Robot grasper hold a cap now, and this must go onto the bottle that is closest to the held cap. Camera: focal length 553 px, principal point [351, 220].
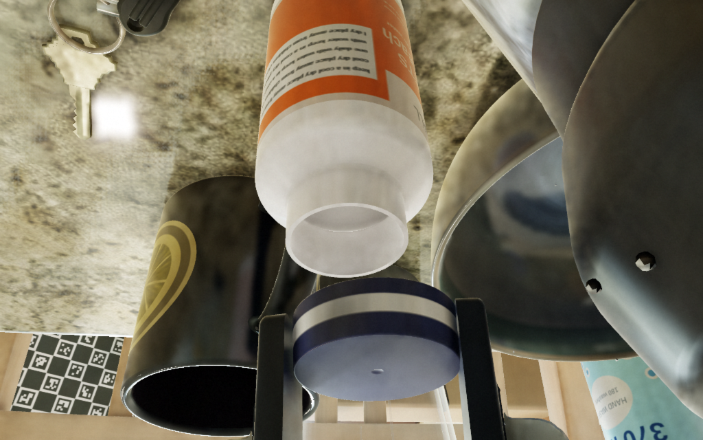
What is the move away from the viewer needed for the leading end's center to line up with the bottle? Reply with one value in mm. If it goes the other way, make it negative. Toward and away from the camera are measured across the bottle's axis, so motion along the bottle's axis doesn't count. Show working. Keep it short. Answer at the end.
Leading end at [374, 319], bottle at [347, 243]
Gap along the axis ≈ 18.5 mm
Pushed straight on, it lands at [369, 258]
Its miss has a component of 16.1 px away from the viewer
Scale that way ≈ 2.26 px/mm
Offset = 16.1 / 2.26 = 7.1 mm
Answer: -7.1
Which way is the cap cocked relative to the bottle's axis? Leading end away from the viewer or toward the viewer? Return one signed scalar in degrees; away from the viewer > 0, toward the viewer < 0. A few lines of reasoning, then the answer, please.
If it were straight, the cap would be seen about 61° from end-on
It's seen about 62° from end-on
Its back end leans 62 - 61 = 1° away from the viewer, so its leading end points toward the viewer
Answer: -1
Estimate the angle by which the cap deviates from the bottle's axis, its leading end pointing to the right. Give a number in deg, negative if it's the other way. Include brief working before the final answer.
Leading end at [374, 319]
10 mm back along its center line: [376, 357]
If it were straight, that would be at [377, 357]
The difference has a component of 0.7 px to the left
At about 4.26 px/mm, that's 0.7 / 4.26 = 0.2 mm
Its back end leans asin(0.2 / 10) = 1° that way, so its leading end points to the right
Answer: 1
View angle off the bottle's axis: 53°
